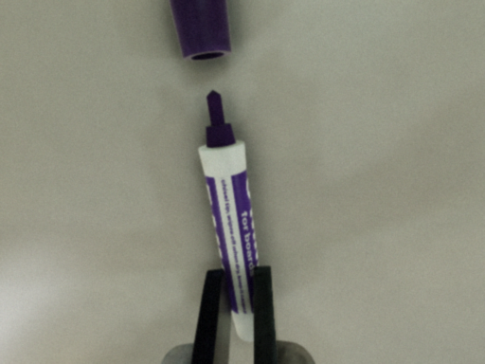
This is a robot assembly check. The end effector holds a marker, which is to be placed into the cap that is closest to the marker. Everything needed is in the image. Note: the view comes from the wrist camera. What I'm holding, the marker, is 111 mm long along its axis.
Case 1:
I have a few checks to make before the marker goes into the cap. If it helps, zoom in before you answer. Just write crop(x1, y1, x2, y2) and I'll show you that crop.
crop(140, 10, 320, 190)
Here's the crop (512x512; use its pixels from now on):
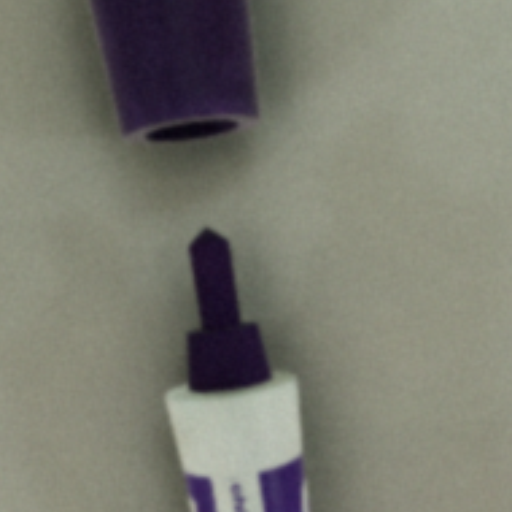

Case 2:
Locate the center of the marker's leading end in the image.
(205, 225)

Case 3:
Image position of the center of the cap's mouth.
(192, 131)

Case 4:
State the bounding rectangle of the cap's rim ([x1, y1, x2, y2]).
[145, 120, 239, 141]

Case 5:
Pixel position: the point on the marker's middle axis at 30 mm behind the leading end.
(243, 464)

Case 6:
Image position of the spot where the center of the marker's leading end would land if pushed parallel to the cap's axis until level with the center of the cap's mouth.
(189, 127)
